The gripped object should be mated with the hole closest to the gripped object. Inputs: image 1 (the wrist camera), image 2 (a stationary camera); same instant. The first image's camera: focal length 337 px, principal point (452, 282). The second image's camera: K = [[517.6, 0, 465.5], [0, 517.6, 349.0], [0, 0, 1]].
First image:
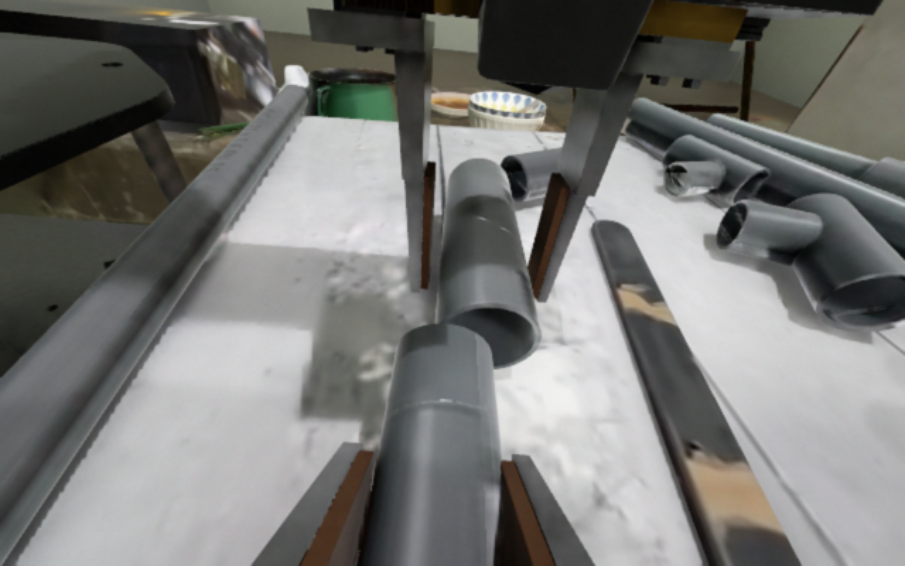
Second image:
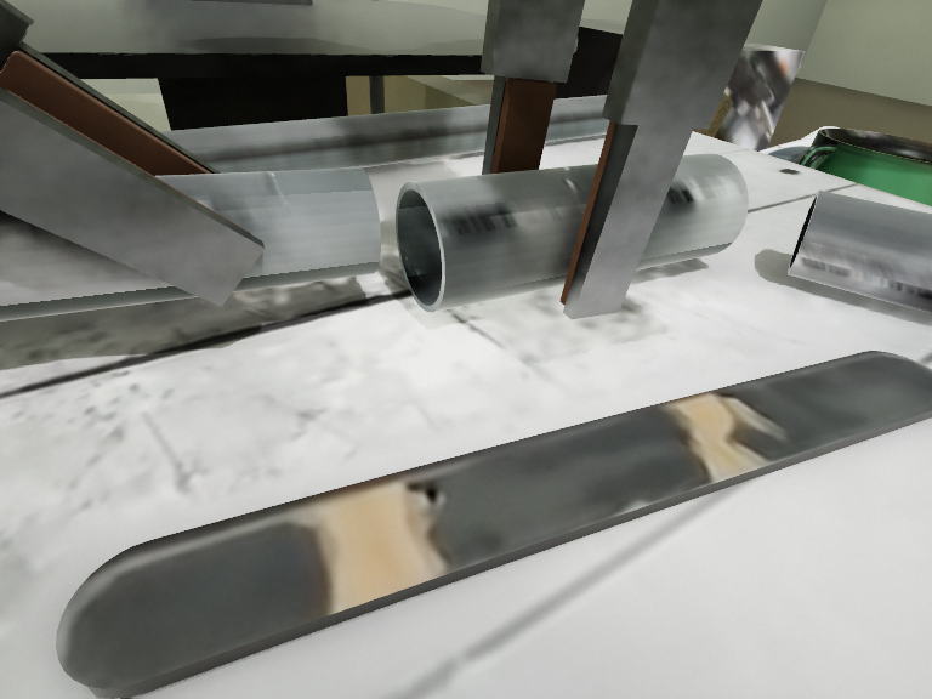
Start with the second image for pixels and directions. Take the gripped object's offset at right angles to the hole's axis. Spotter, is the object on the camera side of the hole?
No
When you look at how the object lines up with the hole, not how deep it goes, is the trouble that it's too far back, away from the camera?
Yes
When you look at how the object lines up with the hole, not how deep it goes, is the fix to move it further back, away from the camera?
No
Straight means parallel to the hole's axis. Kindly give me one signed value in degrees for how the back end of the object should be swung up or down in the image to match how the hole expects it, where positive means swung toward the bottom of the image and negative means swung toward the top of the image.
+3°
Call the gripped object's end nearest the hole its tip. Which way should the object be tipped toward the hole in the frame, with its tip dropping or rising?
rising
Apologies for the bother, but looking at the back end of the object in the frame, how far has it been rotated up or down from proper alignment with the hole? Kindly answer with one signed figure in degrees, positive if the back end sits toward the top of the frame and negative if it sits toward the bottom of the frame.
+3°
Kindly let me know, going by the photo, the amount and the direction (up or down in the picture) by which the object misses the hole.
Up, 9 mm
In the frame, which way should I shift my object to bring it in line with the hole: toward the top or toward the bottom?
bottom
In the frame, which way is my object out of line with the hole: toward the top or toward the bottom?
top
